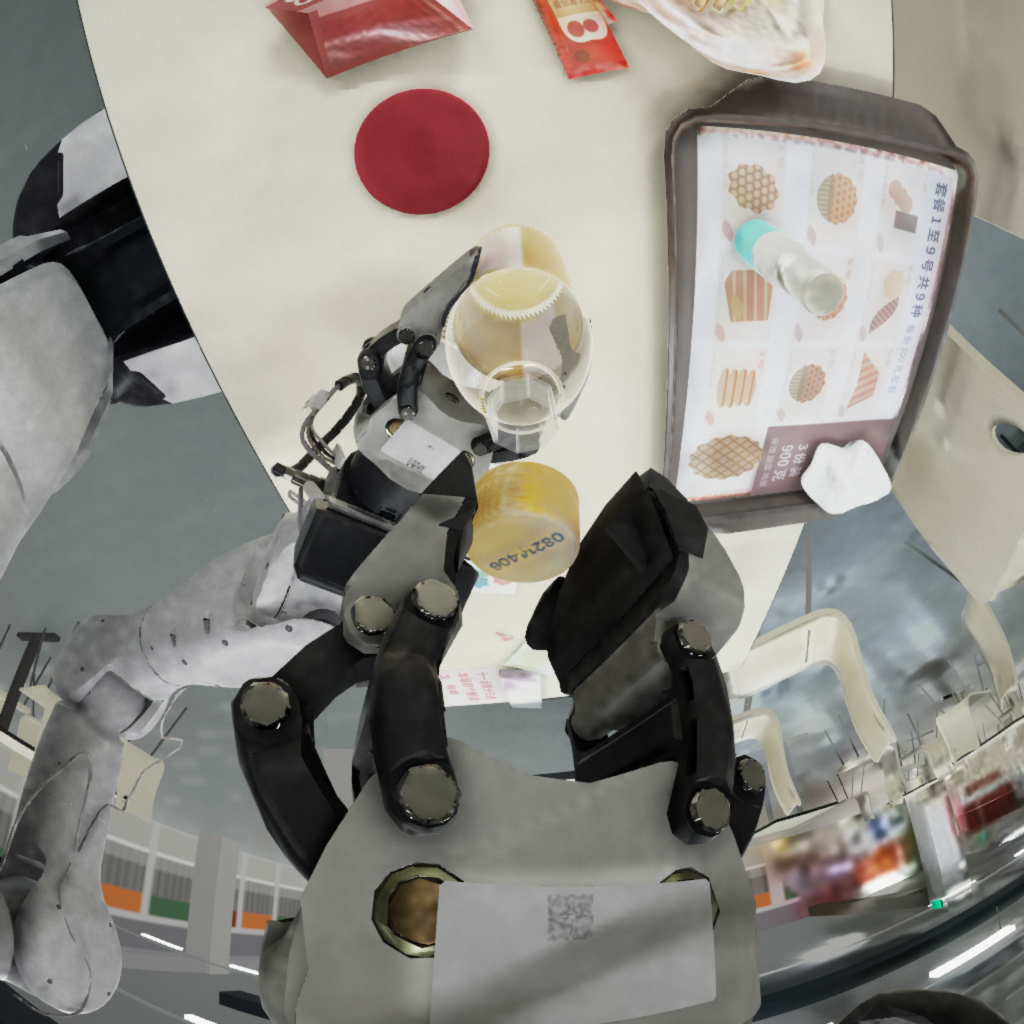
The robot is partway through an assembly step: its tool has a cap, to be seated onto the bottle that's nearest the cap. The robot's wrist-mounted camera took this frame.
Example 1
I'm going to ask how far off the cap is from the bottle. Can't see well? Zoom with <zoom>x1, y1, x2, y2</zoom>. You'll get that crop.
<zoom>390, 370, 640, 620</zoom>
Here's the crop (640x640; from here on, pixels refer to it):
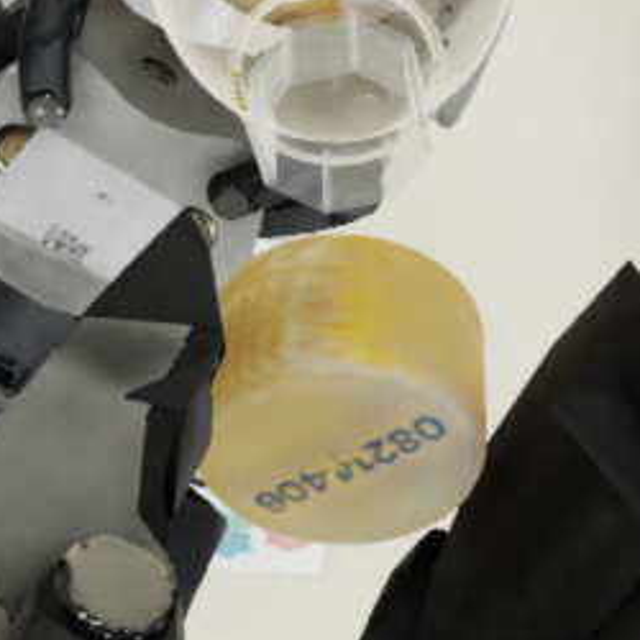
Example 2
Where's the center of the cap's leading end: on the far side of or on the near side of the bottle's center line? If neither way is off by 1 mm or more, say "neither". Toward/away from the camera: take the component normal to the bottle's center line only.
near side
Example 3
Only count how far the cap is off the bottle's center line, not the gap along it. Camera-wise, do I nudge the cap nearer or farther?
farther
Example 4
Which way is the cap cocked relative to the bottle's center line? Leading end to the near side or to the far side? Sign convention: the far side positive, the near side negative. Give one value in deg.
-1
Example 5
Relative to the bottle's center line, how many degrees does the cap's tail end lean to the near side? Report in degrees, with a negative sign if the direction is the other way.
-1
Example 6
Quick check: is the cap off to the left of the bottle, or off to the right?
It's off to the left.
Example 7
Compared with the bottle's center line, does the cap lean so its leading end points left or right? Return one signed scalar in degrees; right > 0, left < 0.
4
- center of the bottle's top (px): [340, 142]
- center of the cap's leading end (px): [343, 337]
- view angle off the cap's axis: 45 degrees
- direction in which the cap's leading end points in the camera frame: [0.05, -0.72, 0.69]
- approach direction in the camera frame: [-0.02, -0.72, 0.70]
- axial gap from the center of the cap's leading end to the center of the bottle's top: 38.0 mm
